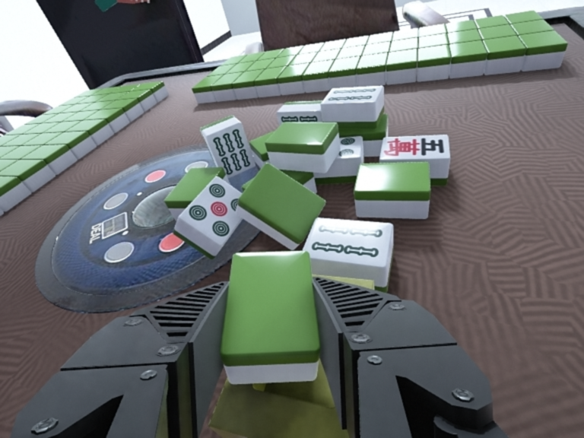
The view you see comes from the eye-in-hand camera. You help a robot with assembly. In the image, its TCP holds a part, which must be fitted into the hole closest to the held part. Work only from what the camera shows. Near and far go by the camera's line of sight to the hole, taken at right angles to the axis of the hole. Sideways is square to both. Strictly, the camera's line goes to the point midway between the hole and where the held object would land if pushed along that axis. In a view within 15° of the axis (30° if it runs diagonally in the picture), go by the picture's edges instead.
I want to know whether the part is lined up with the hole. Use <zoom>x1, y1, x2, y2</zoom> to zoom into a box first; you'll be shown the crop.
<zoom>150, 168, 420, 438</zoom>
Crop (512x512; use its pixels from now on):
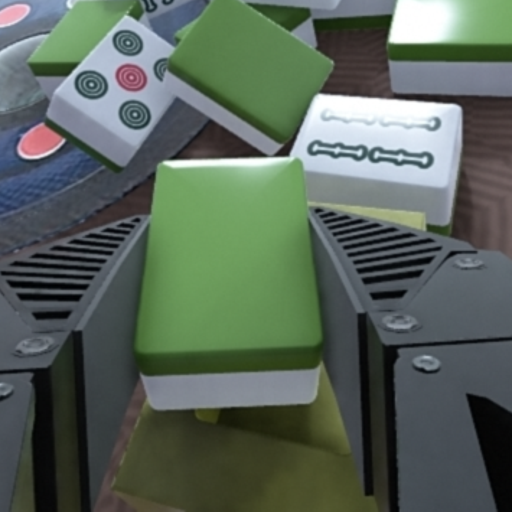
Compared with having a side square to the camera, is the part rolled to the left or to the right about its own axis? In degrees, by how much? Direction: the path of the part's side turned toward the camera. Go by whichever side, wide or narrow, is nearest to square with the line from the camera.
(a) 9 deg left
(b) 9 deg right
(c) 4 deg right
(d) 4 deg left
d
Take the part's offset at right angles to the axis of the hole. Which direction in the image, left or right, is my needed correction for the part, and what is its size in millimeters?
Right, 12 mm
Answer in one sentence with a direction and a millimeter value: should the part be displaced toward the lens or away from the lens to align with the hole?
It should be displaced 9 mm toward the lens.
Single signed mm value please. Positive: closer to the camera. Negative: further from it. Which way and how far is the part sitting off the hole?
-9
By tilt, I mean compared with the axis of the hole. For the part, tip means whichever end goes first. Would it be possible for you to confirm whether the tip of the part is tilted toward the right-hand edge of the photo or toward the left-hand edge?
It is tilted toward the left-hand edge.
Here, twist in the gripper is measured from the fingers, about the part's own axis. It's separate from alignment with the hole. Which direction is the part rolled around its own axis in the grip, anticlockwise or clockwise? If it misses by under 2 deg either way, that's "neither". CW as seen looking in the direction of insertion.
neither
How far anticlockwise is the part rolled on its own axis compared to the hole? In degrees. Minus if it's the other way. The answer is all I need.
18
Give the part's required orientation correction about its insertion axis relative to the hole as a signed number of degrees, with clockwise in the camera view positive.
18°
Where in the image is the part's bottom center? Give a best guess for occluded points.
[233, 302]
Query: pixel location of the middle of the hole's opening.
[297, 325]
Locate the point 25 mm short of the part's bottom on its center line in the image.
[229, 240]
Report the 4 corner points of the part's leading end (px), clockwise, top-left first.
[168, 221], [299, 217], [317, 405], [148, 413]
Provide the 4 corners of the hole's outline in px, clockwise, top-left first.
[256, 230], [387, 245], [353, 456], [191, 417]
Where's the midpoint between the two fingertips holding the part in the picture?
[231, 266]
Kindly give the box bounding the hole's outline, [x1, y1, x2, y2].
[191, 230, 387, 456]
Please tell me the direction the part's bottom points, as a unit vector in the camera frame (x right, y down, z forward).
[0.00, 0.76, 0.65]
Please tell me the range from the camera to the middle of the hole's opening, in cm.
15.5 cm
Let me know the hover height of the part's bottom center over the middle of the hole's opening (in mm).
7 mm
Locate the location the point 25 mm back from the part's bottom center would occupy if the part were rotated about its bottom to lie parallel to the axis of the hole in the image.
[205, 242]
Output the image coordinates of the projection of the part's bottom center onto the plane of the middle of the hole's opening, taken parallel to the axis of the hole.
[240, 316]
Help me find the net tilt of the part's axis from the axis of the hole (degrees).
12 deg
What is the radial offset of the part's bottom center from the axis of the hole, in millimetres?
15 mm
